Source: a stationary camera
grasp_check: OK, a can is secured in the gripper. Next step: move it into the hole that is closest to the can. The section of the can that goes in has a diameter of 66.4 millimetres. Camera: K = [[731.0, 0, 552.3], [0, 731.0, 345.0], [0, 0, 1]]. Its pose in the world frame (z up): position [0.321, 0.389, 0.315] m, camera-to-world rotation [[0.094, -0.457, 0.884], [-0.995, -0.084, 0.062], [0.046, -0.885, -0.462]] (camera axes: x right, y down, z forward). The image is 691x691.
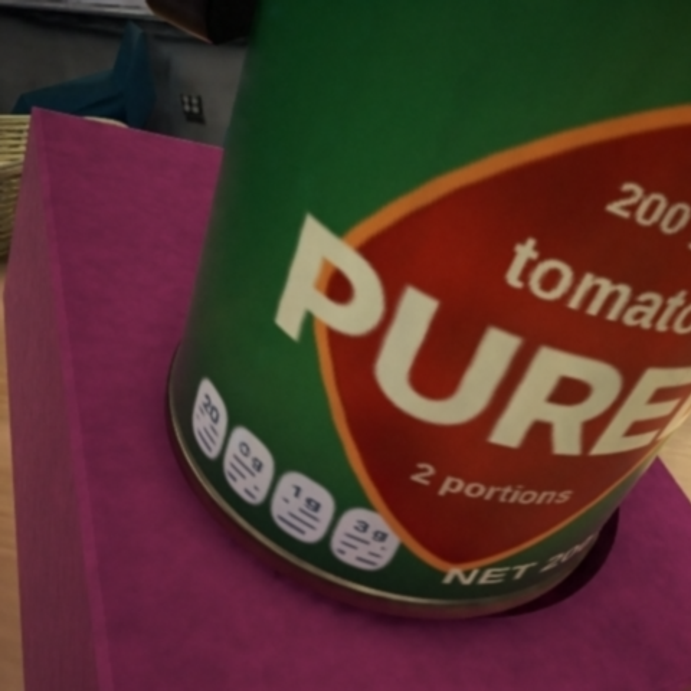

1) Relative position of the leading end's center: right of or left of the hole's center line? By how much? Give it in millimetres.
left, 3.7 mm

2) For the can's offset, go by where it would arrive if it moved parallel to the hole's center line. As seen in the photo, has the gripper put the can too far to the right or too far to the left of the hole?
It has put it too far to the left.

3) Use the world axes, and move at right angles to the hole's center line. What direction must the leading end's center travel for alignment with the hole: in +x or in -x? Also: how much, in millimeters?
+x, 5.9 mm

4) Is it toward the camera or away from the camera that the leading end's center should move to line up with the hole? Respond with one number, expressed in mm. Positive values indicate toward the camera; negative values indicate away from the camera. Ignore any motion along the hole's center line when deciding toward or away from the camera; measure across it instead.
-6.2

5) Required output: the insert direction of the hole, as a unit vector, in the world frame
[0.05, 0.45, -0.89]

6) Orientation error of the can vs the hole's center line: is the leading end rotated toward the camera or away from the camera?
away

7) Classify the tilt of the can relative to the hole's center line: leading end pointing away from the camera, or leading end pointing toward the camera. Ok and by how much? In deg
away, 2 degrees

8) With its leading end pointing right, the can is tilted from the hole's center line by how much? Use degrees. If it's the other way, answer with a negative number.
3

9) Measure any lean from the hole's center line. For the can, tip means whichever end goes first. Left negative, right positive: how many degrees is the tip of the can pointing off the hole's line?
3°

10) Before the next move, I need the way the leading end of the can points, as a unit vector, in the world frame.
[0.09, 0.40, -0.91]

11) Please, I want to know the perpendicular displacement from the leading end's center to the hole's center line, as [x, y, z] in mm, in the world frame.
[5.9, -3.8, -1.6]
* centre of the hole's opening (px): [435, 421]
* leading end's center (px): [408, 419]
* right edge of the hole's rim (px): [618, 523]
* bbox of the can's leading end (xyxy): [163, 282, 601, 620]
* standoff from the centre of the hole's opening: 2.7 mm
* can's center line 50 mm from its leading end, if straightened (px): [571, 133]
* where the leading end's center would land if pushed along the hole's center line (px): [401, 431]
